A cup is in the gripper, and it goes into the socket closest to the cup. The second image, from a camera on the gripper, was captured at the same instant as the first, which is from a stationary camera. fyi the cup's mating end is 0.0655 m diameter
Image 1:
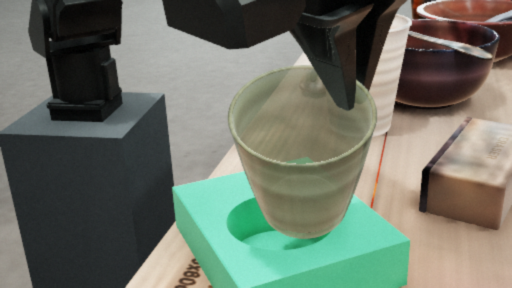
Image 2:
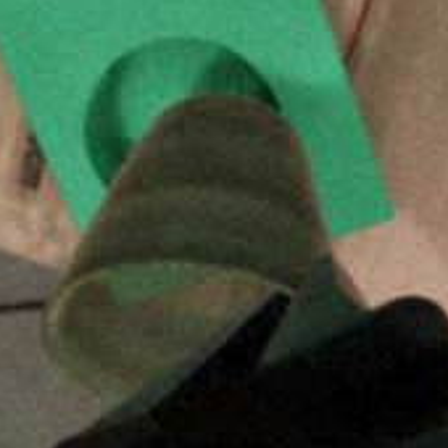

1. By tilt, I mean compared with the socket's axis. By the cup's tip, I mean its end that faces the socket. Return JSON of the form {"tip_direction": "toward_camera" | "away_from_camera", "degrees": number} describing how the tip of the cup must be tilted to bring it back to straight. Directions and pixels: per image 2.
{"tip_direction": "away_from_camera", "degrees": 22}
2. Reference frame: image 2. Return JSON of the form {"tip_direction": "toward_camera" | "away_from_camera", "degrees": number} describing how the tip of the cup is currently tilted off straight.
{"tip_direction": "toward_camera", "degrees": 22}
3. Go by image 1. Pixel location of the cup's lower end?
(304, 205)
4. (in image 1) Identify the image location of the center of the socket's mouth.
(280, 219)
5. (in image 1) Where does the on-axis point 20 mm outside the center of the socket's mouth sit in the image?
(279, 192)
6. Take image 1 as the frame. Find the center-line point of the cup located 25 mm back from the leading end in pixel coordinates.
(303, 179)
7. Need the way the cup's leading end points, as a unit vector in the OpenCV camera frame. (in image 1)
[0.07, 0.70, 0.71]
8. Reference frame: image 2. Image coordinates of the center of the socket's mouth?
(182, 136)
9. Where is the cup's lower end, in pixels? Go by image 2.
(224, 154)
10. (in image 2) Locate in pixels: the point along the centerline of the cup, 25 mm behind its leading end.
(216, 207)
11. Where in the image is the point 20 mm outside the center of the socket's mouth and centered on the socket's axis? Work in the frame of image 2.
(176, 155)
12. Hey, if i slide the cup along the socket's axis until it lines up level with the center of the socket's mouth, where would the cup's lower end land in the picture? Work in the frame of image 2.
(226, 143)
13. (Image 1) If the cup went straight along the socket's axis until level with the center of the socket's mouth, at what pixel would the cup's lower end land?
(304, 220)
